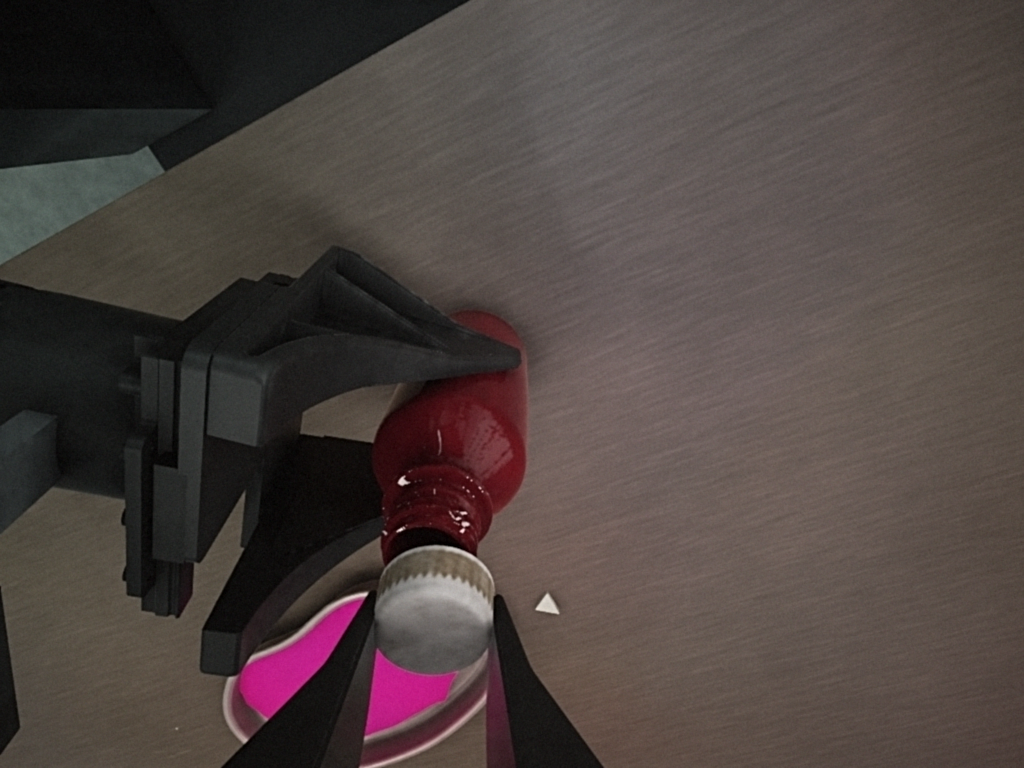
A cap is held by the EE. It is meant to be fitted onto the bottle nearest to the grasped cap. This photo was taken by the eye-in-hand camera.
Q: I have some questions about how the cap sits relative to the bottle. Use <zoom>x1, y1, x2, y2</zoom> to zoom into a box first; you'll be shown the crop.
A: <zoom>320, 460, 520, 660</zoom>
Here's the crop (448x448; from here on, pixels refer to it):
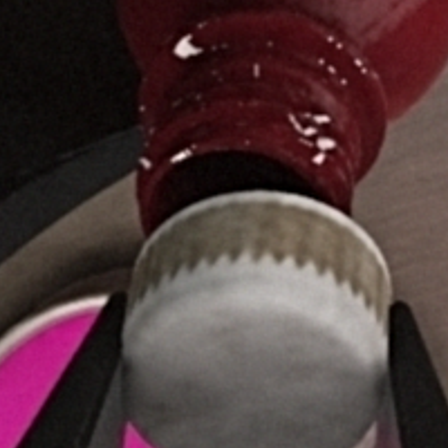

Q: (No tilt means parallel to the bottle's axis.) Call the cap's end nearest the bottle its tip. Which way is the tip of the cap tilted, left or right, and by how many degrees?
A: Left, 3 degrees

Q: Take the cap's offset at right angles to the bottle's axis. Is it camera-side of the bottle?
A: No.

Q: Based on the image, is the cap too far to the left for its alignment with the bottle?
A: No

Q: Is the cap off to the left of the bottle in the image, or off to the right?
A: It's off to the right.

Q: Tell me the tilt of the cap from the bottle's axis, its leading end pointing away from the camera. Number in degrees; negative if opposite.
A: 1
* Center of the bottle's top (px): (237, 221)
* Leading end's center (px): (262, 290)
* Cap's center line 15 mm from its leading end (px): (250, 394)
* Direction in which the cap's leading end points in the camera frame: [-0.03, -0.42, 0.91]
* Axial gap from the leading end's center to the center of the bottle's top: 6.4 mm
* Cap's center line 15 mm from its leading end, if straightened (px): (241, 394)
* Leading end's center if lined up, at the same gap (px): (228, 259)
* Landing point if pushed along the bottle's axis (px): (270, 251)
